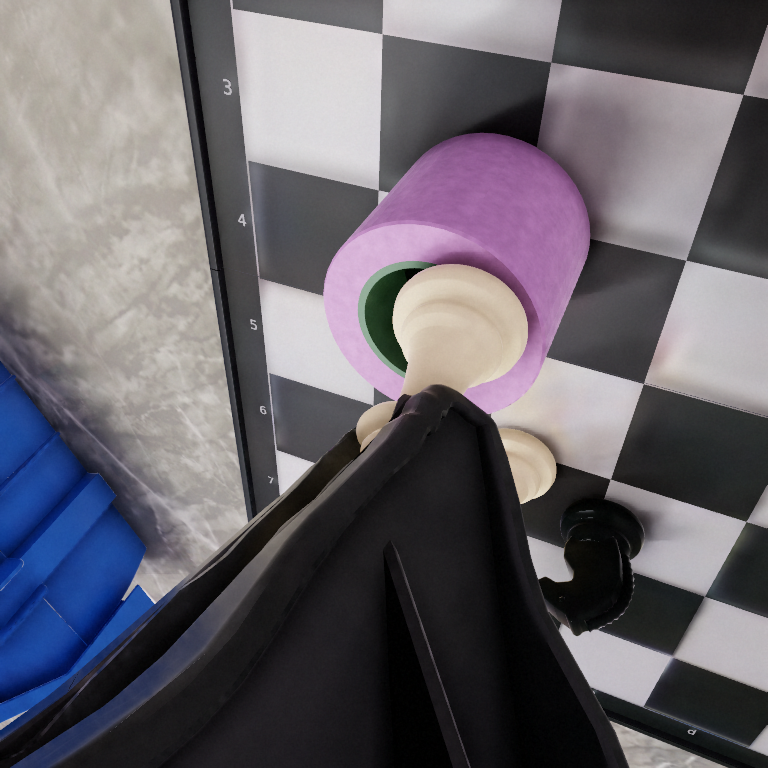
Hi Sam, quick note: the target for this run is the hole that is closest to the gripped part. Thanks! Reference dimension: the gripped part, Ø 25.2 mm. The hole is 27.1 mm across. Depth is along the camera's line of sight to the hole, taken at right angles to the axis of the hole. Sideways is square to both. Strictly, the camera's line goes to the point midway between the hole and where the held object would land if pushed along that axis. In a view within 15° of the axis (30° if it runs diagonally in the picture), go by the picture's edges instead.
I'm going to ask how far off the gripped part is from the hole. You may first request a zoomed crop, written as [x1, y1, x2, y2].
[290, 110, 720, 540]
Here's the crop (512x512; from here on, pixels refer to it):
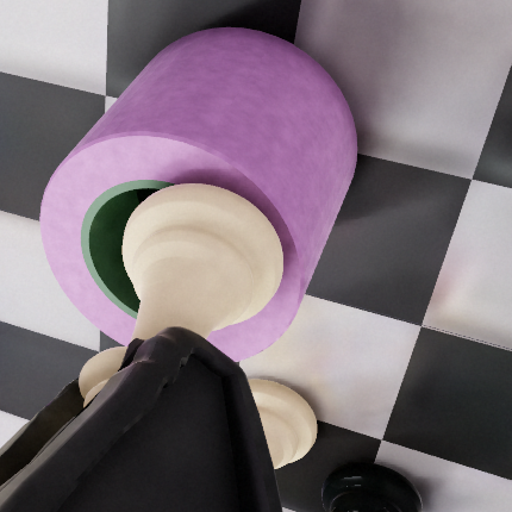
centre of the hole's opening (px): [164, 260]
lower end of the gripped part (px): [205, 248]
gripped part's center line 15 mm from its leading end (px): [178, 310]
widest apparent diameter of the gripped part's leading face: 161 px
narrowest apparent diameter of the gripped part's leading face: 123 px
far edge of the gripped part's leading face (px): [174, 297]
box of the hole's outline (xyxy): [89, 188, 244, 326]
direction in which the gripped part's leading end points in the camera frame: [0.33, -0.66, 0.68]
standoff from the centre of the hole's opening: 1.7 mm
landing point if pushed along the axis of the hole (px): [208, 242]
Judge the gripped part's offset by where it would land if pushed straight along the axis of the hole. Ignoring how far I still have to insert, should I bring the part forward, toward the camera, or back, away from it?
I should bring it back.
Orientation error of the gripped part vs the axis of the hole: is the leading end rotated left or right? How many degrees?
left, 4.4°
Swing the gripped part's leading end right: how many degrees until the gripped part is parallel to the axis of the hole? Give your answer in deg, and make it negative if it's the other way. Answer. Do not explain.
4.4
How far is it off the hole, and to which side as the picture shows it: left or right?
4.6 mm to the right
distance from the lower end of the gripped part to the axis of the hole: 9.1 mm
